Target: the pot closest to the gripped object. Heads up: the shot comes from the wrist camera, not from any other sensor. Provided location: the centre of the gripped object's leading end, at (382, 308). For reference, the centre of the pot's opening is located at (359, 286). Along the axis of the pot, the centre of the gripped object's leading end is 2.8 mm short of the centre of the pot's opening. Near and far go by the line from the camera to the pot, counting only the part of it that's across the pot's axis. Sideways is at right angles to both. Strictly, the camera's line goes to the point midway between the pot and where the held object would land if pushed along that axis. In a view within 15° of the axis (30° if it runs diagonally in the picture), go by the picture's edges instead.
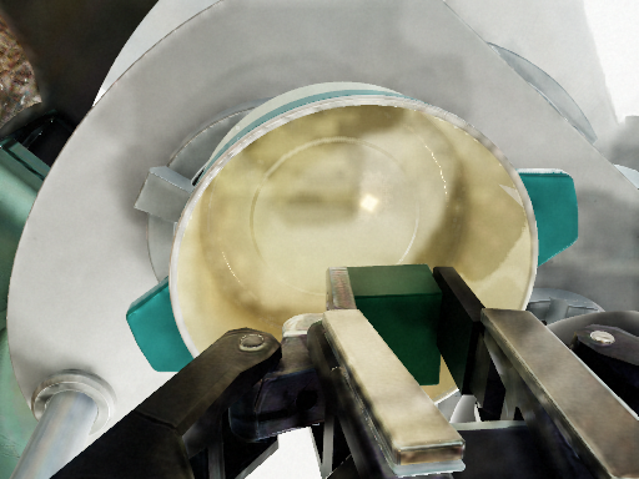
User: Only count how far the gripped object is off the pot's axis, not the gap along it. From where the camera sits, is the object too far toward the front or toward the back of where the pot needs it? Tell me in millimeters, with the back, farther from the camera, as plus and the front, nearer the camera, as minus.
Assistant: +9.7 mm

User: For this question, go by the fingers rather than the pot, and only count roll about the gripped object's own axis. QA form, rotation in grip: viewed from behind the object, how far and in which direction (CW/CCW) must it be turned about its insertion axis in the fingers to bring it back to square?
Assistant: 2.5° CW

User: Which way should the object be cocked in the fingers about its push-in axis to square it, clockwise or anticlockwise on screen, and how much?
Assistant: clockwise, 2.5°

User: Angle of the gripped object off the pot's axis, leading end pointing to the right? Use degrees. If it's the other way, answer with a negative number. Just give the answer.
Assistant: +2.1

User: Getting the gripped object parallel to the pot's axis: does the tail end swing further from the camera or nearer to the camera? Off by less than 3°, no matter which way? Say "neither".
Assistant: further
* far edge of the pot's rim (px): (409, 412)
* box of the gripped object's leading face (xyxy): [338, 262, 427, 351]
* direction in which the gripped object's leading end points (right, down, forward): [-0.05, -0.36, 0.93]
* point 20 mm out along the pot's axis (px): (371, 318)
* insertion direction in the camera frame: [-0.11, -0.41, 0.91]
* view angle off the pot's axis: 31.0°
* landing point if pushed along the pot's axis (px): (380, 304)
